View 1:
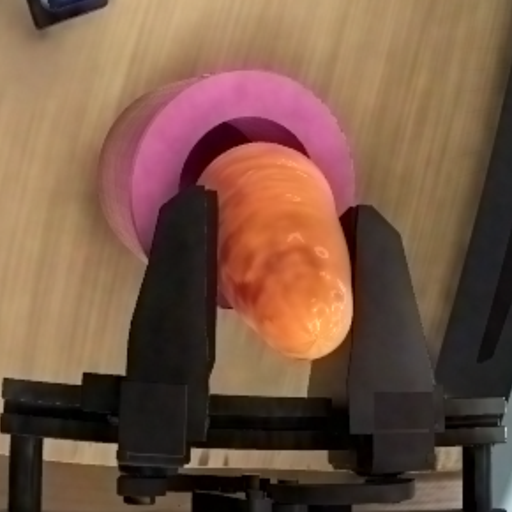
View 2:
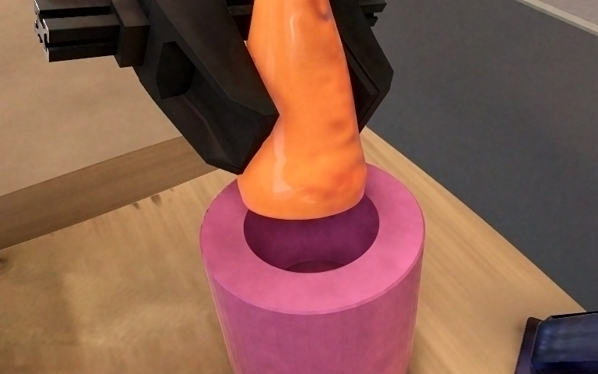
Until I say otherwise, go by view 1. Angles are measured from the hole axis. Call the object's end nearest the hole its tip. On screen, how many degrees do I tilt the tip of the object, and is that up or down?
17°, down
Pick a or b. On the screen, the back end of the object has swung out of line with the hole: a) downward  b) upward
a
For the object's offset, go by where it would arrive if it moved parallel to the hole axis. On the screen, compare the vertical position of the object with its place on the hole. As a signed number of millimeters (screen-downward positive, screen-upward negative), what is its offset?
+3.0 mm
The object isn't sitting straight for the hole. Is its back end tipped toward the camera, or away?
Toward
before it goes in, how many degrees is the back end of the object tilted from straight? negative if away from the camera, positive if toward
+9°
